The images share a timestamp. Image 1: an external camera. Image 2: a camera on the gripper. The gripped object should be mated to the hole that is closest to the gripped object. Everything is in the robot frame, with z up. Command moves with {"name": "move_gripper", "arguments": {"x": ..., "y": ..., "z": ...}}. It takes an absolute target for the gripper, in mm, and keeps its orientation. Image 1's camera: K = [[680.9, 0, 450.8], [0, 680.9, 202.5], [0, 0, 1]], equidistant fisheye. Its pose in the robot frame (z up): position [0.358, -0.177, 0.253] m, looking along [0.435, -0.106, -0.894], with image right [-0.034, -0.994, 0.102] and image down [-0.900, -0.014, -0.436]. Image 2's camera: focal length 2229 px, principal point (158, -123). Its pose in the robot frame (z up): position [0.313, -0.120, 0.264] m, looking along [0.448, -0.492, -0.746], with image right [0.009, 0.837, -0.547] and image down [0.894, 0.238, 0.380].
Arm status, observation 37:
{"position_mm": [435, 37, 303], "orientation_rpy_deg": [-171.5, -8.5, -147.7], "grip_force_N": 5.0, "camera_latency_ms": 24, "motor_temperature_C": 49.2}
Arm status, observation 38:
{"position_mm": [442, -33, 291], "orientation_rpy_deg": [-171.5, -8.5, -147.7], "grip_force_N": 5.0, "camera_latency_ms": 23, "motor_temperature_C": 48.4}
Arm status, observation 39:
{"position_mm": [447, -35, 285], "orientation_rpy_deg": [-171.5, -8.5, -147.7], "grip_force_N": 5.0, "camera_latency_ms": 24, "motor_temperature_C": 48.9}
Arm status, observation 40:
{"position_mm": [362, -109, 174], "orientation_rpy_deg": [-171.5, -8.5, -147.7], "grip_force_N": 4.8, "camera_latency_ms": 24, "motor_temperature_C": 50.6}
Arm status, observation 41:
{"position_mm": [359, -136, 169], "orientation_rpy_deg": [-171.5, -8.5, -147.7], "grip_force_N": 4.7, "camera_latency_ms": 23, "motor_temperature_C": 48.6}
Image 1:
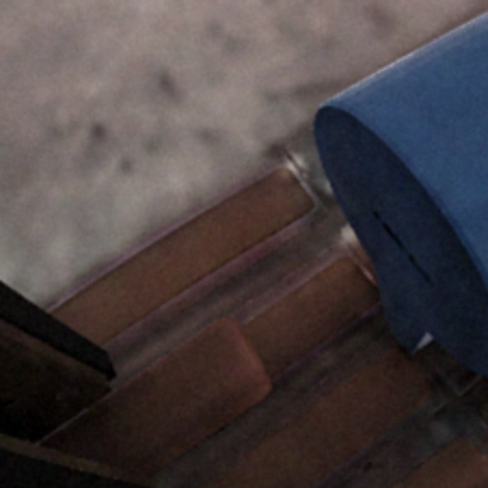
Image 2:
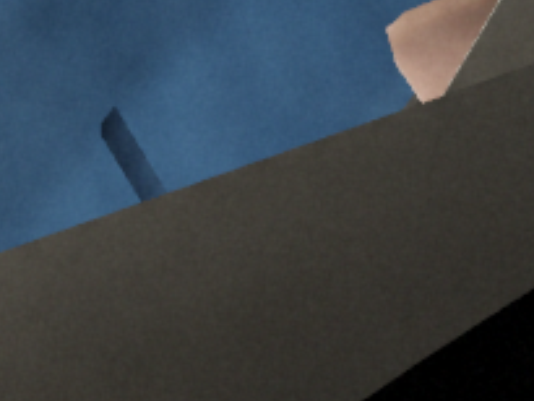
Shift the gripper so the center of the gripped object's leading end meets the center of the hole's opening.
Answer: {"name": "move_gripper", "arguments": {"x": 373, "y": -154, "z": 167}}
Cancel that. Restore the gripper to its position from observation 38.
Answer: {"name": "move_gripper", "arguments": {"x": 442, "y": -33, "z": 291}}
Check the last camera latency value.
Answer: 23 ms
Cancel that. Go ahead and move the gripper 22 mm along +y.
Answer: {"name": "move_gripper", "arguments": {"x": 359, "y": -114, "z": 169}}
